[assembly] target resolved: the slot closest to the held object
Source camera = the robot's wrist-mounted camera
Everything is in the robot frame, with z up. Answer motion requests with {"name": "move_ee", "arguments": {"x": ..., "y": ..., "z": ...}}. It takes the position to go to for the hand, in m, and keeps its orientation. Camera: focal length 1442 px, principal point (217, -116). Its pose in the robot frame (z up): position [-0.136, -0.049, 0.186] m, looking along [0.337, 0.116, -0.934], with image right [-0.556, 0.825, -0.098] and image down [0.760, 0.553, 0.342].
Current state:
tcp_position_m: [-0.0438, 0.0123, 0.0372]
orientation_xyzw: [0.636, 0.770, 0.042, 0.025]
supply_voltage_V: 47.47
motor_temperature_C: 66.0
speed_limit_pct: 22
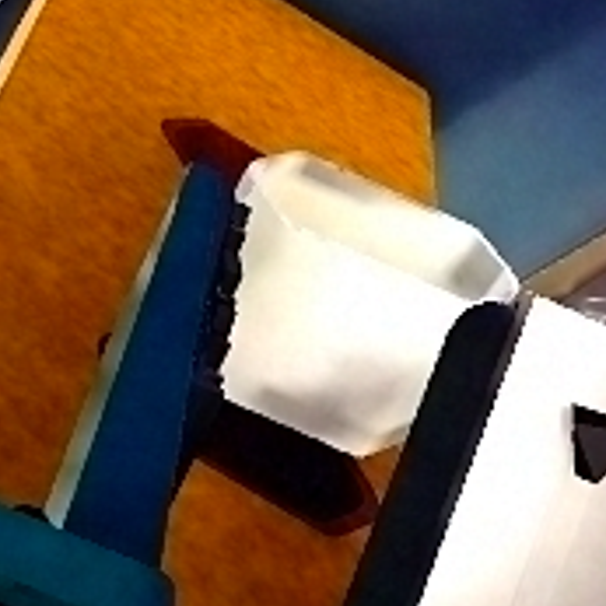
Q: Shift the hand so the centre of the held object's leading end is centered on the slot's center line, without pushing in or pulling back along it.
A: {"name": "move_ee", "arguments": {"x": -0.0438, "y": 0.0122, "z": 0.0369}}
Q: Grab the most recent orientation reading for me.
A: [0.636, 0.770, 0.042, 0.025]
